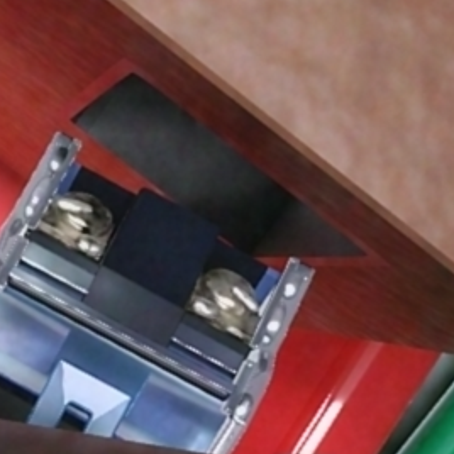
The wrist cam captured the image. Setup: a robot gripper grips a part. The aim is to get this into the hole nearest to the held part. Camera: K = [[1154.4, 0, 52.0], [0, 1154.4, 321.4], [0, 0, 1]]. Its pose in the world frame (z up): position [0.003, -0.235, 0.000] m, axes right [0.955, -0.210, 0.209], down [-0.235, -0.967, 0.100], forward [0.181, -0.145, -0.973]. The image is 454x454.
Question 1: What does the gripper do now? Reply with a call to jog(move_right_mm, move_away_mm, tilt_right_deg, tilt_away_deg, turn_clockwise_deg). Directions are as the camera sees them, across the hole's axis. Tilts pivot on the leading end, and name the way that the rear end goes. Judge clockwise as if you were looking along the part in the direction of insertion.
jog(0.1, 4.1, -8, 9, 9)
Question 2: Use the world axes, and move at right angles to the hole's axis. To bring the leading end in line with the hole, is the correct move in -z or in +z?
-z
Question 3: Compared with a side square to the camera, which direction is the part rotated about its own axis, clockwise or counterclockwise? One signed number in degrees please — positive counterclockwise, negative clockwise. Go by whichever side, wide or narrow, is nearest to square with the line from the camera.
-3.5
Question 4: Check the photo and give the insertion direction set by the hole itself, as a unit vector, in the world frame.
[0.76, 0.65, 0.00]
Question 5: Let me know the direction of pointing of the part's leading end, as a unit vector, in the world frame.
[0.68, 0.71, -0.18]
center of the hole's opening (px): (200, 179)
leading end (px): (157, 236)
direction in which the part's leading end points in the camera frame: [0.46, -0.86, 0.20]
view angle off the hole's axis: 77.7°
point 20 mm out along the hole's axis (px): (96, 323)
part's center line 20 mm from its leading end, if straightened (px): (50, 386)
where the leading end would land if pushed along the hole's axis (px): (204, 171)
